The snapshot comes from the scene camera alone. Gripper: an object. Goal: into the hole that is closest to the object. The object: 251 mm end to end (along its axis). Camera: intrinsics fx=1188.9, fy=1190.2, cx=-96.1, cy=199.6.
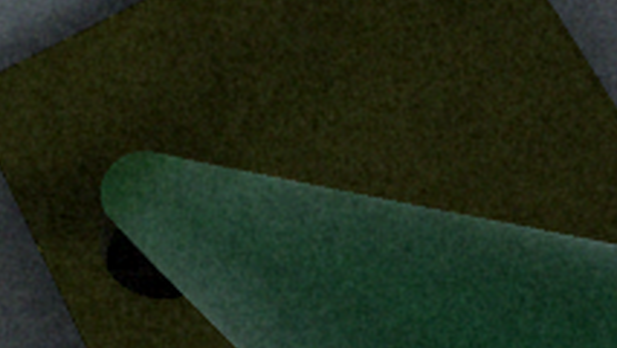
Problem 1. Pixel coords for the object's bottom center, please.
(141, 191)
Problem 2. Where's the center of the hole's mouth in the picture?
(165, 234)
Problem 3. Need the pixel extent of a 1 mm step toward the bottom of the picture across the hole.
10.0
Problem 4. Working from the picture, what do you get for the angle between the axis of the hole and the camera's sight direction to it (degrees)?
8.5
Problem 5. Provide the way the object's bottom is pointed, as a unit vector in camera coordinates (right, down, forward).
[0.09, -0.06, 0.99]
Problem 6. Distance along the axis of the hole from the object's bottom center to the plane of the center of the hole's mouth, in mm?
Can't tell exactly when looking along the axis: probably 0 to 9 mm. A look from the side would help.
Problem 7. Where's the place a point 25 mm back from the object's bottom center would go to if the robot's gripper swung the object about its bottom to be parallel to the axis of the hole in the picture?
(134, 130)
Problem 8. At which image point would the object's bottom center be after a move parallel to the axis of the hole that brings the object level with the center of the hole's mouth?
(142, 200)
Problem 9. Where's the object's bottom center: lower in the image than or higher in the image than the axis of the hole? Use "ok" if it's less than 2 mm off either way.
higher
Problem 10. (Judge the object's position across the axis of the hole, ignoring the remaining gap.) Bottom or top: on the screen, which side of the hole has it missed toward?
top
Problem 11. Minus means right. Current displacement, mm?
2.1 mm
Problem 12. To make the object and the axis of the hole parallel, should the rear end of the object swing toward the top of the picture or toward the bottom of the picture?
up
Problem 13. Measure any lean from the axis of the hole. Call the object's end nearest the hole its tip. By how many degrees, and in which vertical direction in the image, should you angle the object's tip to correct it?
13.7° down
